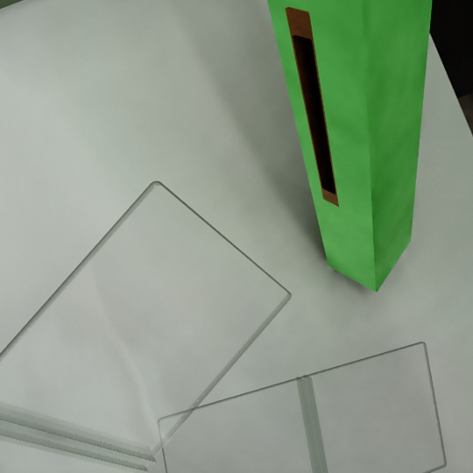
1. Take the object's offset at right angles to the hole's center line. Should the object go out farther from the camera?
Yes
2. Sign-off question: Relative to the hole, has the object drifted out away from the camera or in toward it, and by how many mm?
In toward the camera, 1 mm
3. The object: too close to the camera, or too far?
Too close
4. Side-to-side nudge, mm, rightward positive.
-2 mm
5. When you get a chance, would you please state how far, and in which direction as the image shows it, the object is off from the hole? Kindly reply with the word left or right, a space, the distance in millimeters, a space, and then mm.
right 2 mm
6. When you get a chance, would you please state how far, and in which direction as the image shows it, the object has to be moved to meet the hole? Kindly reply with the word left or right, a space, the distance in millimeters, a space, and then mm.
left 2 mm
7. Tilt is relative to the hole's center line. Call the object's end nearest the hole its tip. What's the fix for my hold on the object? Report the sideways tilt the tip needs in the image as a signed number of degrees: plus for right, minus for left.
-3°
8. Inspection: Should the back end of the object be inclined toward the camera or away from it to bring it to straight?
The back end should be inclined 14° toward the camera.
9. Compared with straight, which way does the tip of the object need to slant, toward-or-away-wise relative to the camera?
Away from the camera
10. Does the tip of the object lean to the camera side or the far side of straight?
It leans to the camera side, by 14°.
